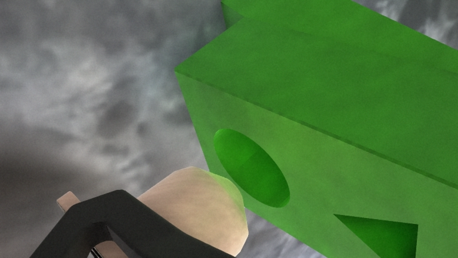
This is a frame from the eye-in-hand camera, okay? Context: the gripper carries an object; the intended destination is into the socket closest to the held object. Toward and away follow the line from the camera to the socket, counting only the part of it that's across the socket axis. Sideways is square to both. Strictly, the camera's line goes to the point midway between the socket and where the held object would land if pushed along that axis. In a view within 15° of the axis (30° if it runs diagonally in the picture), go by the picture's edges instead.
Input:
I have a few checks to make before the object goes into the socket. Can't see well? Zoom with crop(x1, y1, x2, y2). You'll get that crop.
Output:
crop(140, 78, 320, 258)
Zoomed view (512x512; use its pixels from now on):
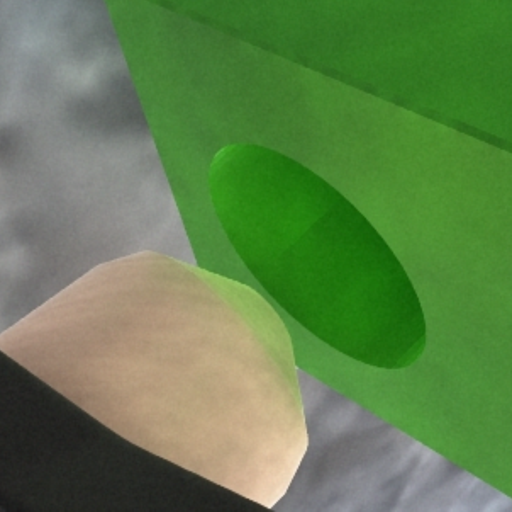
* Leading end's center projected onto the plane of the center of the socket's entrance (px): x=327, y=254
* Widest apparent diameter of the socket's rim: 288 px
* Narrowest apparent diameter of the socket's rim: 122 px
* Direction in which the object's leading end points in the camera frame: [0.73, -0.56, 0.40]
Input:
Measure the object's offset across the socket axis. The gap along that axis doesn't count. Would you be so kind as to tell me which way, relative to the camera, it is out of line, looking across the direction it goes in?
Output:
Toward the camera
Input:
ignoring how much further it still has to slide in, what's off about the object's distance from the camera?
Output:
it's too close
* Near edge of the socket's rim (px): x=360, y=212
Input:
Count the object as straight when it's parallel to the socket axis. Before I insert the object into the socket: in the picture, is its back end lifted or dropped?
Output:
Lifted
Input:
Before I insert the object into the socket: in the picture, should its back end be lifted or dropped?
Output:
Dropped
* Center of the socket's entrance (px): x=312, y=259
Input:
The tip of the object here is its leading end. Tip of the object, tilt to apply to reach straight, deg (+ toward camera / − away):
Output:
-3°
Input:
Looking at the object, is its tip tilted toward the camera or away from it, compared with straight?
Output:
toward
